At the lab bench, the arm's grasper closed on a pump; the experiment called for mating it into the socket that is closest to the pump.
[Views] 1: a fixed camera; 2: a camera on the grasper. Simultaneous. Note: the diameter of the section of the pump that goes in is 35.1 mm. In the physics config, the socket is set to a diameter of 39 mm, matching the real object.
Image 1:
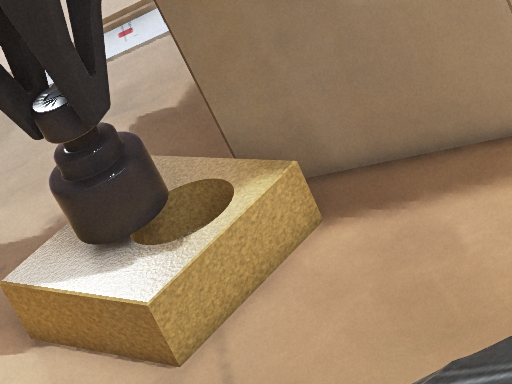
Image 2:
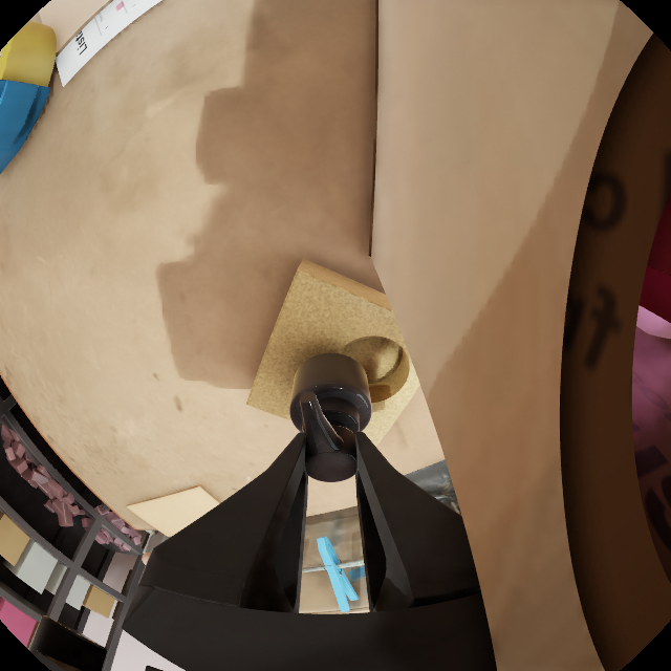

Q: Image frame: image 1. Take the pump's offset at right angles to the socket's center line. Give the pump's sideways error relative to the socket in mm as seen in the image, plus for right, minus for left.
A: -18.2 mm

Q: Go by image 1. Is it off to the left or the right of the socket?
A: left

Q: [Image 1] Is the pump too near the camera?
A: No

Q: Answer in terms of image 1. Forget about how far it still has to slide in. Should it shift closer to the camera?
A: Yes

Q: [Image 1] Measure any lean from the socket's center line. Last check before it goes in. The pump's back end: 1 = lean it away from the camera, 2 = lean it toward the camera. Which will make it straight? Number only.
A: 1

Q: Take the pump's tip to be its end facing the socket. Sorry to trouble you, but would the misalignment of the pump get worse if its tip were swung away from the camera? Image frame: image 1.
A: Yes

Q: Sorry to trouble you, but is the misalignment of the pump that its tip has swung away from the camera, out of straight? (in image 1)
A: Yes
